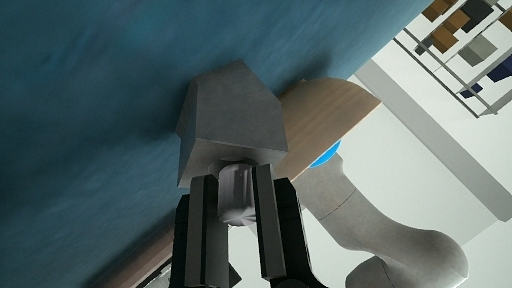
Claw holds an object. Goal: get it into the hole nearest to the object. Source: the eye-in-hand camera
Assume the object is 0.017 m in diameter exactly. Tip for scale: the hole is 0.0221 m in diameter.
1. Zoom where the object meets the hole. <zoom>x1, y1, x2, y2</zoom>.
<zoom>160, 120, 290, 250</zoom>
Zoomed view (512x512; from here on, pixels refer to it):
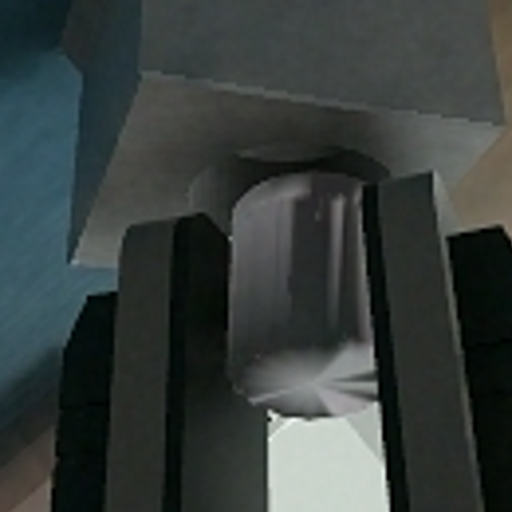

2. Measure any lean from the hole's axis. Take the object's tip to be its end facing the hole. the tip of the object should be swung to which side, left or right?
left

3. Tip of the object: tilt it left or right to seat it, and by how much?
Left by 3.5°

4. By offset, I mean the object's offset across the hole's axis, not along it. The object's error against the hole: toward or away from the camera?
Toward

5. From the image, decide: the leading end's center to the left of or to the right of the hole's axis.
right

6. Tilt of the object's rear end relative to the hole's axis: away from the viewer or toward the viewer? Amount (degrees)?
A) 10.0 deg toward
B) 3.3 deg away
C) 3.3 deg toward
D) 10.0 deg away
A

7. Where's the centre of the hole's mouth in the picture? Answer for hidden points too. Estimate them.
[293, 196]

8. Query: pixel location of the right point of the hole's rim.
[397, 191]

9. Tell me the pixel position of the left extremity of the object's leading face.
[232, 225]

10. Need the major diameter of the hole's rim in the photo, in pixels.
209 px

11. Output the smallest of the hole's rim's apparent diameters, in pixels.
99 px

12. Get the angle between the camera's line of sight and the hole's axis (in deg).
61.6 deg

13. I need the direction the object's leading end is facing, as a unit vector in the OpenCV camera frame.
[-0.02, -0.73, 0.69]

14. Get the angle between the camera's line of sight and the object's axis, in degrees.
53.1 deg

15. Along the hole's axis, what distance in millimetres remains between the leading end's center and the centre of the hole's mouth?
5.2 mm

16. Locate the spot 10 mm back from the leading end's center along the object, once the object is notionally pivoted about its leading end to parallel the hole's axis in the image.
[320, 317]

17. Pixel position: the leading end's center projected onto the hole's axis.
[295, 240]

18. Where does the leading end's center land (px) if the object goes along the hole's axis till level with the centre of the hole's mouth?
[313, 180]
